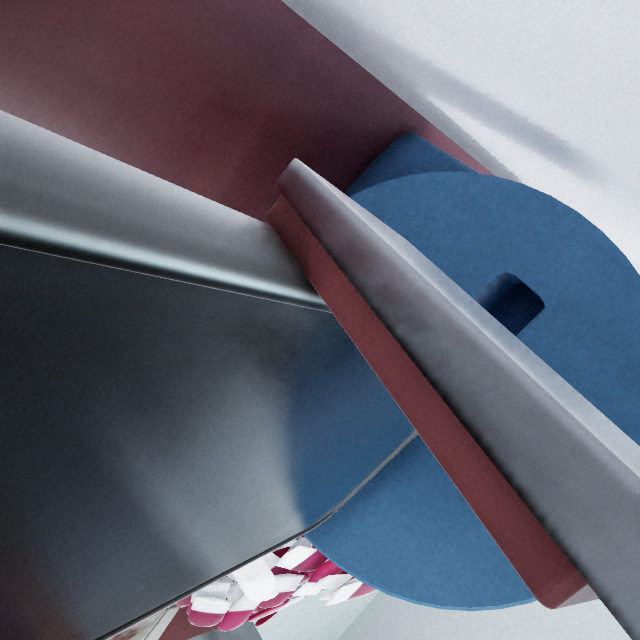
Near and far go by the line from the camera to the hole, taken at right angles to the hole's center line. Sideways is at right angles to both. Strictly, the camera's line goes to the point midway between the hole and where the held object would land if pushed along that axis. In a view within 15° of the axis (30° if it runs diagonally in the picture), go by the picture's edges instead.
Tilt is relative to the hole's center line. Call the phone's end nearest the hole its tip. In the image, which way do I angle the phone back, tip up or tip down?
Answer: Tip up
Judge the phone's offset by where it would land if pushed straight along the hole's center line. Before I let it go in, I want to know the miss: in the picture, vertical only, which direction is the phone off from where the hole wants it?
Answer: Down
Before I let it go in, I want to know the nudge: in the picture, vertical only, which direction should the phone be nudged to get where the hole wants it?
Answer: Up
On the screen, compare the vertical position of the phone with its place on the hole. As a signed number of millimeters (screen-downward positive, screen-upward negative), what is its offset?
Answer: +6 mm
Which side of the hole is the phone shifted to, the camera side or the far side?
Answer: The far side, 11 mm.
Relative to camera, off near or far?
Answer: Far
